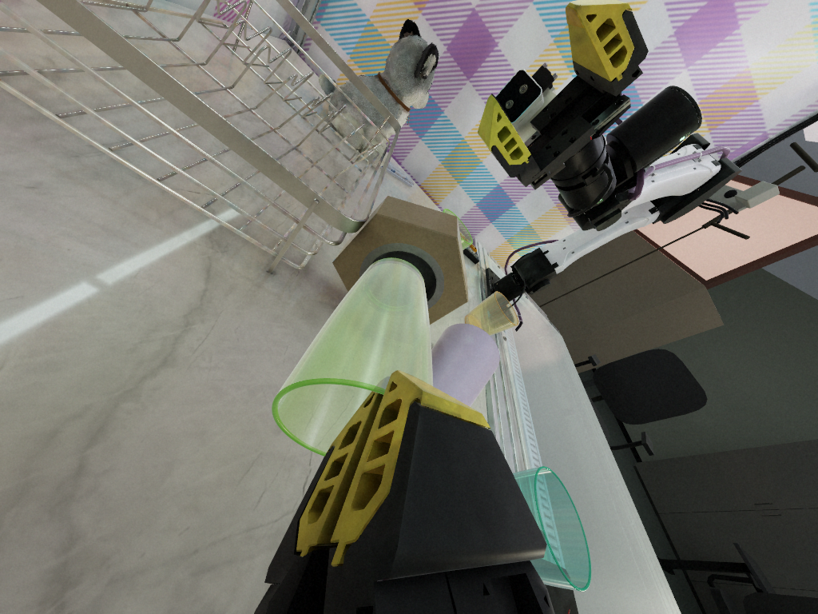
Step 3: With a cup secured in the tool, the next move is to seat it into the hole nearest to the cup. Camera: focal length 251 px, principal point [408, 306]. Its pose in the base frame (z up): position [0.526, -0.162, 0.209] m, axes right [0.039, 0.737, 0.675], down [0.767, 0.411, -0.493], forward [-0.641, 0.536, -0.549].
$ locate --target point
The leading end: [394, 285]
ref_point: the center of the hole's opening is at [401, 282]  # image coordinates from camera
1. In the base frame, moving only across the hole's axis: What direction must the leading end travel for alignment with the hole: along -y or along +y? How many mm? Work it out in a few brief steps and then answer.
Move right ≈ 5.8 mm, along [0.21, 0.86, 0.47]
Move to the far side ≈ -3.9 mm, along [0.11, 0.45, -0.88]
y: 5.8 × 0.86 + -3.9 × 0.45 = 3.2 mm
Answer: 3.2 mm +y
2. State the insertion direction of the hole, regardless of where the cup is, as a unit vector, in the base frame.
[-0.97, 0.24, 0.00]
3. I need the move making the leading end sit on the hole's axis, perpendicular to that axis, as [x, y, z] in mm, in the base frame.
[0.8, 3.2, 6.2]
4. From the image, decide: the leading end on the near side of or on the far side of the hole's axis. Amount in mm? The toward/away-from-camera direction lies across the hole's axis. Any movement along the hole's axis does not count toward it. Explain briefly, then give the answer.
Leading end at [394, 285], hole at [401, 282]
Gap along the axis ≈ 1.8 mm
Pushed straight in, it lands at [394, 284]
Its miss has a component of 3.3 px to the far side
Scale that way ≈ 0.84 px/mm
Offset = 3.3 / 0.84 = 3.9 mm
Answer: 3.9 mm to the far side
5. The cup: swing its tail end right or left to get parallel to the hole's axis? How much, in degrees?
1° left
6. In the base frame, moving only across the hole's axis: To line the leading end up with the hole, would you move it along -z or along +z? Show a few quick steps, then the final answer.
Move right ≈ 5.8 mm, along [0.21, 0.86, 0.47]
Move to the far side ≈ -3.9 mm, along [0.11, 0.45, -0.88]
z: 5.8 × 0.47 + -3.9 × -0.88 = 6.2 mm
Answer: +z
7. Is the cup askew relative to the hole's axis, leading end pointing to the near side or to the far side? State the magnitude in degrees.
4° to the far side
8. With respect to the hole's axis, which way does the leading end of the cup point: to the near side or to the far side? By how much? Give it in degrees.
4° to the far side
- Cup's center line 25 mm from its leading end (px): [389, 300]
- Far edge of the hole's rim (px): [393, 307]
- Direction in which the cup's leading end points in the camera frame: [0.11, -0.61, 0.79]
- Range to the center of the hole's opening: 23.9 cm
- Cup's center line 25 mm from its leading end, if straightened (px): [389, 301]
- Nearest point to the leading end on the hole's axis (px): [401, 283]
